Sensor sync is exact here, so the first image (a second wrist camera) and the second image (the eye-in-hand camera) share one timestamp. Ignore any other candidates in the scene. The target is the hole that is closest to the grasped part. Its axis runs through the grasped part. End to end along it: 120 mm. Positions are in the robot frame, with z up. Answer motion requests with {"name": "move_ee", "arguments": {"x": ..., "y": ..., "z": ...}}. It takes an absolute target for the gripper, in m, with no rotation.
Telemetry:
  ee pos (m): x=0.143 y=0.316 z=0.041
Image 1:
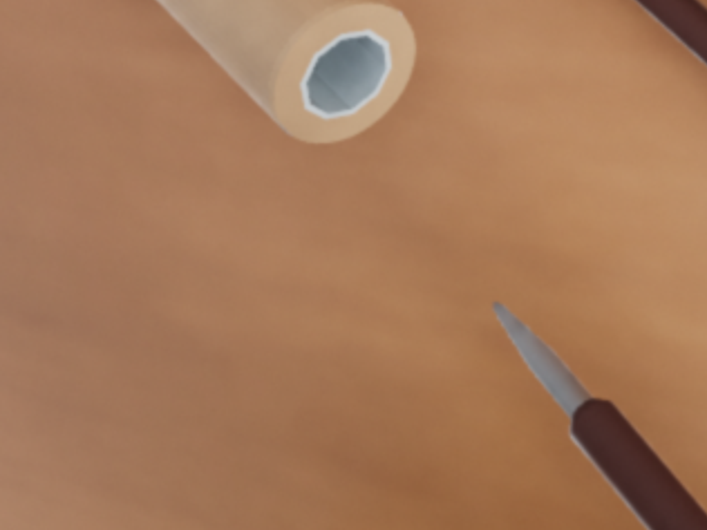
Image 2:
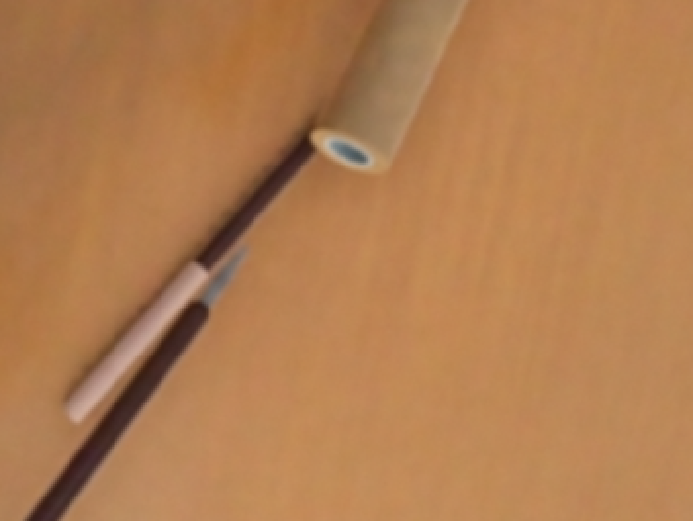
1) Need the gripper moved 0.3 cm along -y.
{"name": "move_ee", "arguments": {"x": 0.143, "y": 0.313, "z": 0.041}}
